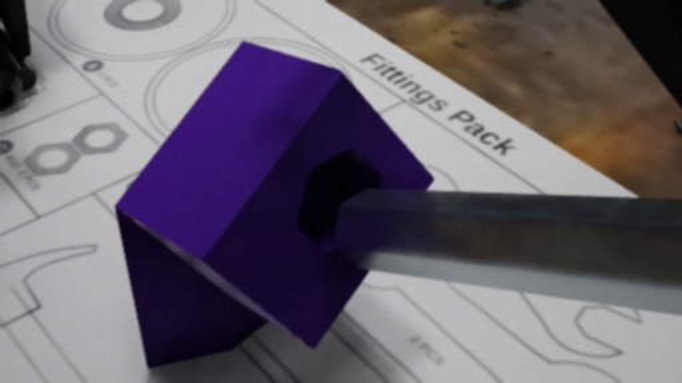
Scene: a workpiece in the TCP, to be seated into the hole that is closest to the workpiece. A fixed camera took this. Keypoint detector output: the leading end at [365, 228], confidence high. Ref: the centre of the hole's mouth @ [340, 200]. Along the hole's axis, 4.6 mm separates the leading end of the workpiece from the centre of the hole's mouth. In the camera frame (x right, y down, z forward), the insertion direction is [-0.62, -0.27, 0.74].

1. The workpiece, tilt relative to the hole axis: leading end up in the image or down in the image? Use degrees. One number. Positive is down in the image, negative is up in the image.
12
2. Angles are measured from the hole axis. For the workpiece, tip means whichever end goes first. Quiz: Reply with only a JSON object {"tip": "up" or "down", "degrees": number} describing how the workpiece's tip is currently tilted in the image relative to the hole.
{"tip": "down", "degrees": 12}
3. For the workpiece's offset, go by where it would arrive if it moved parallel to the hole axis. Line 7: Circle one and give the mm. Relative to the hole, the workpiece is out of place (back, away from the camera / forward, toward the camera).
Back, away from the camera, 6 mm
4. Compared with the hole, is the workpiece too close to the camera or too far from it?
Too far
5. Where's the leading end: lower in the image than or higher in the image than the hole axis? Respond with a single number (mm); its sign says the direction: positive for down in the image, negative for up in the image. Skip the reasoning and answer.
3
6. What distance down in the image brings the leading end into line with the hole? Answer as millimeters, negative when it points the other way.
-3
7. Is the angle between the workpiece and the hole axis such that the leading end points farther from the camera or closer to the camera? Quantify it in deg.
farther, 10°
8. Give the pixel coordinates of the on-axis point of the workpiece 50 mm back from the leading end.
[525, 243]
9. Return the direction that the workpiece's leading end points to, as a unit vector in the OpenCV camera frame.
[-0.57, -0.02, 0.82]
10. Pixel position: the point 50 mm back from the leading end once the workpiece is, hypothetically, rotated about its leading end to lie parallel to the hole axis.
[533, 308]
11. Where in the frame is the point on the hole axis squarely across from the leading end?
[353, 206]
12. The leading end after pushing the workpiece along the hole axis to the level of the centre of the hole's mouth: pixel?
[352, 222]
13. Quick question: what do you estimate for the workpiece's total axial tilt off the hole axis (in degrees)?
15°
